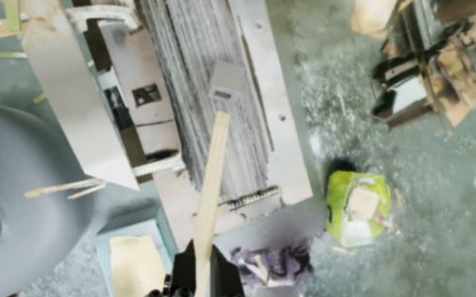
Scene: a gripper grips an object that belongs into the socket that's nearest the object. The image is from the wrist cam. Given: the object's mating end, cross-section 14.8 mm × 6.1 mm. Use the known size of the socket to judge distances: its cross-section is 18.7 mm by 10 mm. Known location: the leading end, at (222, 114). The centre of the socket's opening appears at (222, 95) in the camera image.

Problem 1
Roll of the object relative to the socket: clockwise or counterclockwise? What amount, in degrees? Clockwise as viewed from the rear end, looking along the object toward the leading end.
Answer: Unclear from this view: somewhere between 11° clockwise and 20° counterclockwise. A closer look or another angle would help.
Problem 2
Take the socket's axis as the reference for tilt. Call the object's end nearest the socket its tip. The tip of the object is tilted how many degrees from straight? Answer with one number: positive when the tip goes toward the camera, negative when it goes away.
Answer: -12°
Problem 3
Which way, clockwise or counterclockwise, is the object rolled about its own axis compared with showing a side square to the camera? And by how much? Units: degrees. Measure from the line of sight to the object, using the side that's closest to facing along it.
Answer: Can't tell exactly from this view: probably between 24° clockwise and 7° counterclockwise. A closer look or another angle would help.
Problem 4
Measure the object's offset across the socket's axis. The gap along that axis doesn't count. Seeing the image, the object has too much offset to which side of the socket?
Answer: The right
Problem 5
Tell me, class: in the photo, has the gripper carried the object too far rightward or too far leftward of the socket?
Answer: It has carried it too far rightward.
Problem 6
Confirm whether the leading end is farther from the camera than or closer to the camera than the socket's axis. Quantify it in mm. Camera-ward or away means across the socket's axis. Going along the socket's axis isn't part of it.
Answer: closer, 5.4 mm
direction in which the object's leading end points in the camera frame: [0.13, -0.85, 0.51]
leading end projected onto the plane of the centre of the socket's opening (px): (226, 92)
